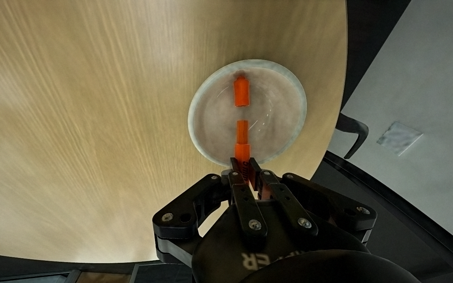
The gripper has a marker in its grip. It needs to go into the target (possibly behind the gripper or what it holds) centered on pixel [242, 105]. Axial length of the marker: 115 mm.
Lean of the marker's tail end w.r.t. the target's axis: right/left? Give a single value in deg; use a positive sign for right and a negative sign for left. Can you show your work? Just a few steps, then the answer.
Leading end at [242, 120]
50 mm back along its center line: [242, 163]
If it were straight, that would be at [244, 162]
The difference has a component of 2.7 px left
At about 0.84 px/mm, that's 2.7 / 0.84 = 3.2 mm
Its tail end leans asin(3.2 / 50) = 4° that way, so its leading end points right
Answer: -4
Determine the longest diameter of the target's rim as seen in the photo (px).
12
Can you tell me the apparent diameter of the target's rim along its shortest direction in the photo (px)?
1
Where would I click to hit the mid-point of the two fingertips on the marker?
[241, 165]
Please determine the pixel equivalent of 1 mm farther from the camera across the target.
0.1
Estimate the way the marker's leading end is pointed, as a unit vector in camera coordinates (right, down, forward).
[0.01, -1.00, -0.05]
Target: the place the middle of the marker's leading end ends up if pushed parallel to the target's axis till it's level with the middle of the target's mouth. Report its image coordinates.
[242, 105]
